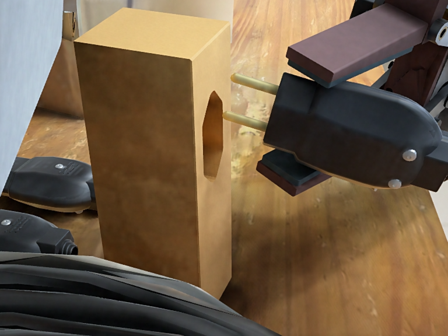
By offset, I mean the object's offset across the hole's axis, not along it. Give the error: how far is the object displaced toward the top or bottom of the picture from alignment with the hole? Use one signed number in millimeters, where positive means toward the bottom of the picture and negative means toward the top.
-17.4 mm

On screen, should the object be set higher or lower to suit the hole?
lower

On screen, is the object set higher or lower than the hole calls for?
higher

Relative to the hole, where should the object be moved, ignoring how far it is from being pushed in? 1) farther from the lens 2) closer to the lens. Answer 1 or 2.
1

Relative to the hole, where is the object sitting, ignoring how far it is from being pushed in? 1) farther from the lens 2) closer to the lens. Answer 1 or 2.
2

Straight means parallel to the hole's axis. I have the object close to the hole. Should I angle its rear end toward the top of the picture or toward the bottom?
Top

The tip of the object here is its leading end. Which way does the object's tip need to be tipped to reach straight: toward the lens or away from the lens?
Away from the lens, by 13.4°.
